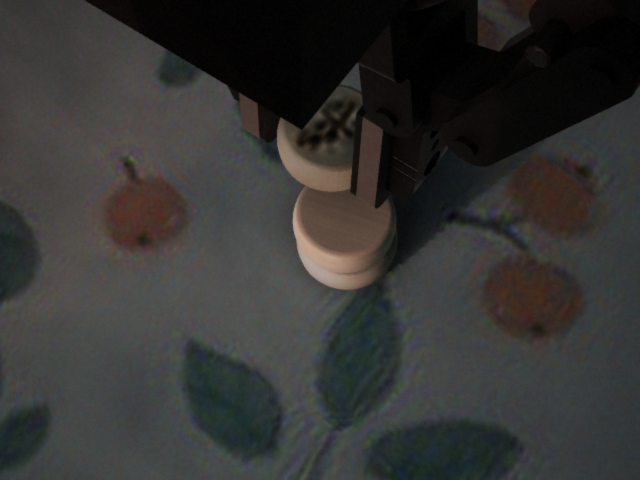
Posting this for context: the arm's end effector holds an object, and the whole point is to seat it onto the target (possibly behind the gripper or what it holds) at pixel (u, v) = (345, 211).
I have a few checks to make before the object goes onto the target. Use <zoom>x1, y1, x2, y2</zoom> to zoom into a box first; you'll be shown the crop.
<zoom>220, 100, 480, 360</zoom>
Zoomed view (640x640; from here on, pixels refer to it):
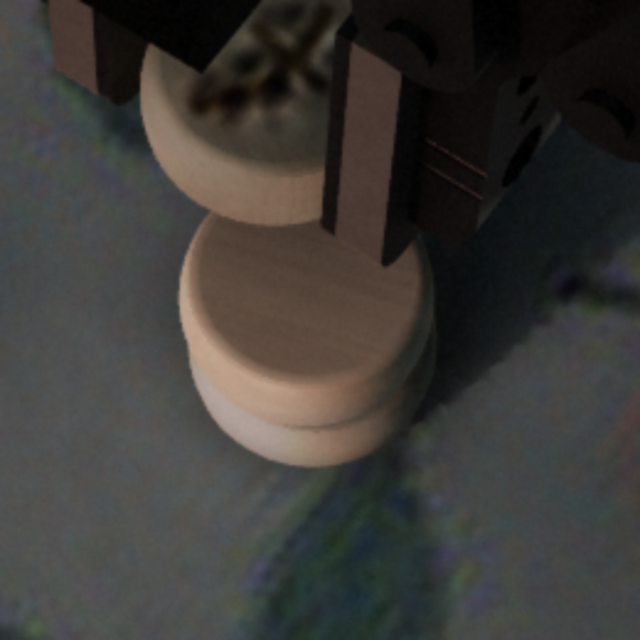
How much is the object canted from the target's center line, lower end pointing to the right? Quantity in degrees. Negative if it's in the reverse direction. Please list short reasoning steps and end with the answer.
Lower end at (272, 120)
10 mm back along its center line: (276, 63)
If it were straight, that would be at (275, 68)
The difference has a component of 0.9 px to the right
At about 10.92 px/mm, that's 0.9 / 10.92 = 0.1 mm
Its rear end leans asin(0.1 / 10) = 1° that way, so its lower end points to the left
Final answer: -1
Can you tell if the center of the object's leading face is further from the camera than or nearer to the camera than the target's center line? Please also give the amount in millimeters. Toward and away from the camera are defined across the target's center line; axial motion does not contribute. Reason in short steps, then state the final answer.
Lower end at (272, 120), target at (308, 275)
Gap along the axis ≈ 14.3 mm
Pushed straight on, it lands at (269, 189)
Its miss has a component of 82.8 px further from the camera
Scale that way ≈ 9.22 px/mm
Offset = 82.8 / 9.22 = 9.0 mm
Final answer: Further, 9.0 mm
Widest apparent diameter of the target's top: 246 px
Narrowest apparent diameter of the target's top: 221 px
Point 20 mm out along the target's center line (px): (315, 179)
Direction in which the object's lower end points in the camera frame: [-0.03, 0.47, 0.88]
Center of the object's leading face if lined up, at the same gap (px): (313, 207)
